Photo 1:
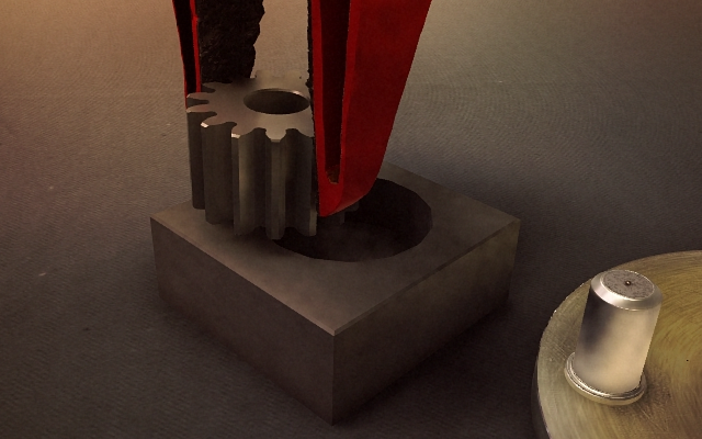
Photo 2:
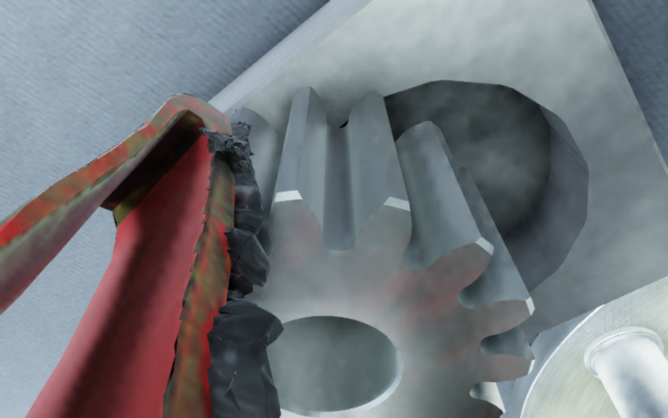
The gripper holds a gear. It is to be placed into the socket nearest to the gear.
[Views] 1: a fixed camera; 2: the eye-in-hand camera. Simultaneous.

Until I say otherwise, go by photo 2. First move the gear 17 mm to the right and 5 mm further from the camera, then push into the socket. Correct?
Yes. It's already straight, so go ahead.
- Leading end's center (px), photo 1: (276, 196)
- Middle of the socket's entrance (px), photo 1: (345, 213)
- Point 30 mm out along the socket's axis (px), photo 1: (348, 103)
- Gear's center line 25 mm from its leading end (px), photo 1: (277, 103)
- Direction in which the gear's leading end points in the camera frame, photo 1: [-0.06, 0.85, 0.52]
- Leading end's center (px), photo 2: (327, 225)
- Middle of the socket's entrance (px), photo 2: (439, 221)
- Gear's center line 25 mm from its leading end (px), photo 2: (325, 365)
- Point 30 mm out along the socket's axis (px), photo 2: (487, 382)
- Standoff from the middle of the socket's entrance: 5 mm
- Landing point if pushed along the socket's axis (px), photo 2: (328, 208)
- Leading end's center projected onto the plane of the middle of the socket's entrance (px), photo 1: (276, 212)
